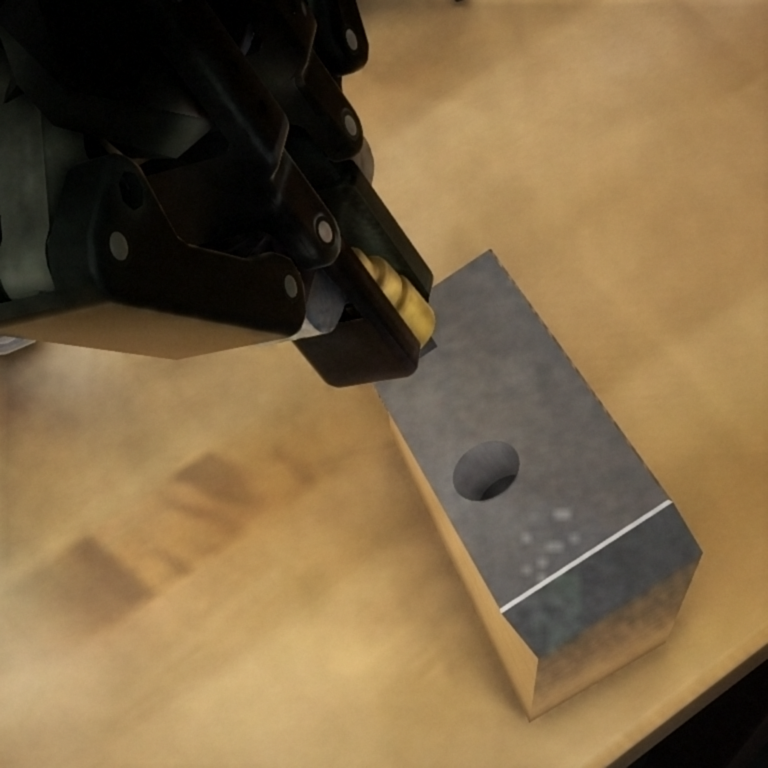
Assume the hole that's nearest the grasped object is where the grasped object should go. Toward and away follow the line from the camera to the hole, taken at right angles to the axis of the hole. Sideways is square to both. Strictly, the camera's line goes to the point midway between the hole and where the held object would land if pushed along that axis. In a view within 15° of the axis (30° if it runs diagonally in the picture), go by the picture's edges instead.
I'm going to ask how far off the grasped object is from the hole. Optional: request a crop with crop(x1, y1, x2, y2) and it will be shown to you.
crop(340, 270, 640, 570)
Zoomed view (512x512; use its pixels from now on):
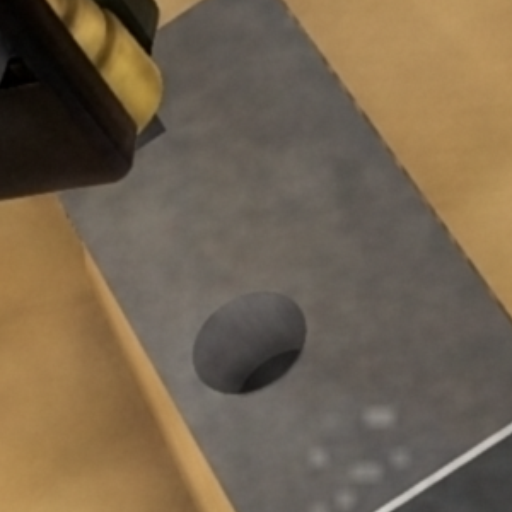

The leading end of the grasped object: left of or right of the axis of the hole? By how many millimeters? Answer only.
Right, 3 mm

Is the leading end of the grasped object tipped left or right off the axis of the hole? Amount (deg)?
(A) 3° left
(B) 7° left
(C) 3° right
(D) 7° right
C

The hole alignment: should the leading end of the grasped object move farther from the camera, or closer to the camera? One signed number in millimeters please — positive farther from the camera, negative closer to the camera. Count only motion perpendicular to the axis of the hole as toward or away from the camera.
-4

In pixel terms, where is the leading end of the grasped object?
[107, 107]

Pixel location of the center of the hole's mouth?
[249, 342]

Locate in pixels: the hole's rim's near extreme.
[276, 380]

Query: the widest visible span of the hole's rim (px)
123 px

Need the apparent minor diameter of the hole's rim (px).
92 px

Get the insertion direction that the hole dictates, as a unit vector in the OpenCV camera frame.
[0.43, 0.57, 0.70]

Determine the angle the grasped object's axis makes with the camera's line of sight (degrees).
49°

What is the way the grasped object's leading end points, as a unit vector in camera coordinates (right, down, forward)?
[0.49, 0.55, 0.67]

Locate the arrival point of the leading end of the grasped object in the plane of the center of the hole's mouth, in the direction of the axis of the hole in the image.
[254, 312]
